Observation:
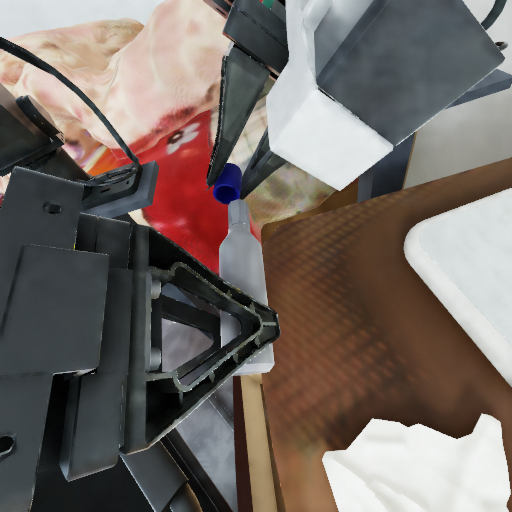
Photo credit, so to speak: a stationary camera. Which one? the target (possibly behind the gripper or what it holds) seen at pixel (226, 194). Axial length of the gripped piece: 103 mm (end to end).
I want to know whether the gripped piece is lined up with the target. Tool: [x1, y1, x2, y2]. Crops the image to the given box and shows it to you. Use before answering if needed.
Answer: [190, 180, 310, 300]
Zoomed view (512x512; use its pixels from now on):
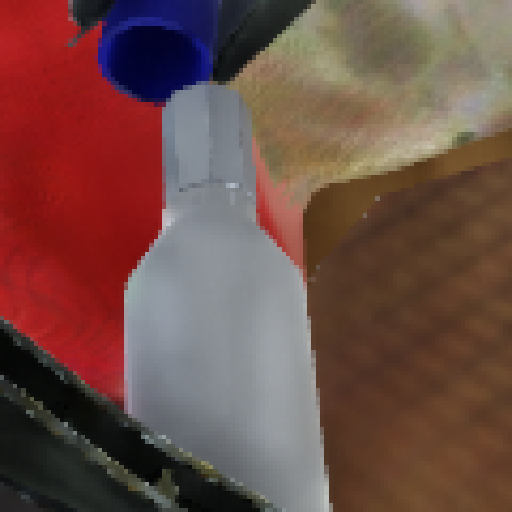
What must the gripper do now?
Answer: Tilt the gripped piece's tail end 8° to the left and 4° nearer to the camera, pivoting on its leading end. Move the gripped piece 8.9 mm to the left and 4.5 mm nearer to the camera. Then push it straight in.
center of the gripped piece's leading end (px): (205, 111)
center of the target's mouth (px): (154, 62)
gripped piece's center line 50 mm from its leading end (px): (224, 399)
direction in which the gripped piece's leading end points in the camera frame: [-0.08, -0.88, 0.47]
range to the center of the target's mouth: 17.5 cm
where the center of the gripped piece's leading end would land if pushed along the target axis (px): (207, 93)
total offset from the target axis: 10.0 mm
